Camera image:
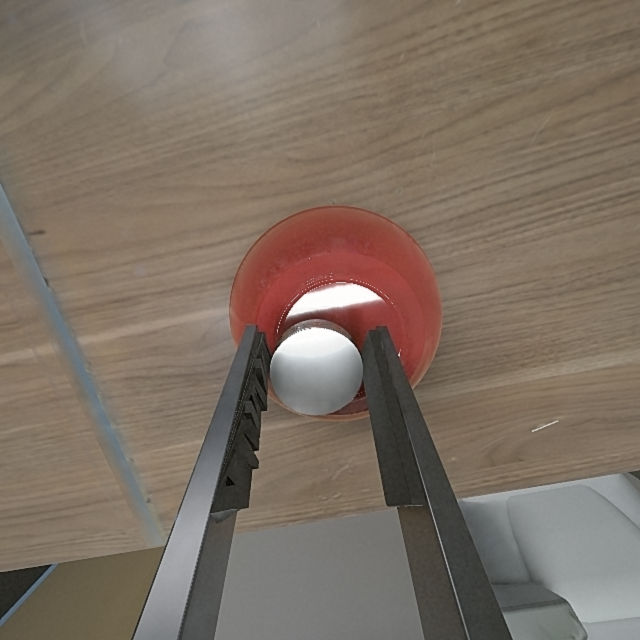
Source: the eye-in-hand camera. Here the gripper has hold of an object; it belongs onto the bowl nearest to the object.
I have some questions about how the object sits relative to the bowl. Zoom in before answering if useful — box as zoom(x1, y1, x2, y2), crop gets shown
zoom(150, 190, 480, 520)
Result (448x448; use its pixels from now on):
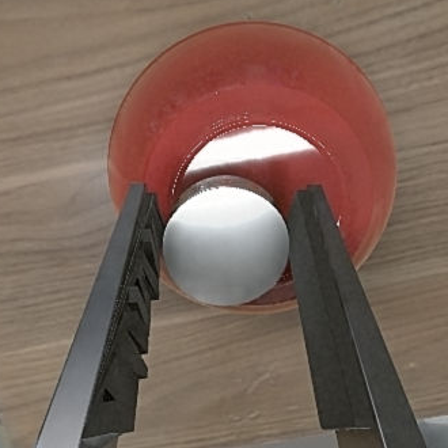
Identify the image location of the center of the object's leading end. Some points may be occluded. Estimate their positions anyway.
[225, 231]
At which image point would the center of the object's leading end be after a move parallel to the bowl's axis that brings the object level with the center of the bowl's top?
[226, 219]
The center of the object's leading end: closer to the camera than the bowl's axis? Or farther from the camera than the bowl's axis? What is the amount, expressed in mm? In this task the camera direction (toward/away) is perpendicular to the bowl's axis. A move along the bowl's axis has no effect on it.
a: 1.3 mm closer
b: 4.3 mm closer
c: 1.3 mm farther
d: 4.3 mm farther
d
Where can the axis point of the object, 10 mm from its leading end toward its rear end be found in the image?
[226, 245]
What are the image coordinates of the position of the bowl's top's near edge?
[252, 123]
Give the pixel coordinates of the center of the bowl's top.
[257, 206]
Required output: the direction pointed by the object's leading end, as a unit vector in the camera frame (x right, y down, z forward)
[-0.05, -0.20, 0.98]
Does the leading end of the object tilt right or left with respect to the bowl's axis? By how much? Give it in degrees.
4° left
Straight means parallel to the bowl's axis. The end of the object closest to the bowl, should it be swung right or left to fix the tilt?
It should be swung right.
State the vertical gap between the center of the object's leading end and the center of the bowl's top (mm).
11.4
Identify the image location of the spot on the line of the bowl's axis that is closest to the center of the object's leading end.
[260, 216]
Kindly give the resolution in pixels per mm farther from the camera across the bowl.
2.6
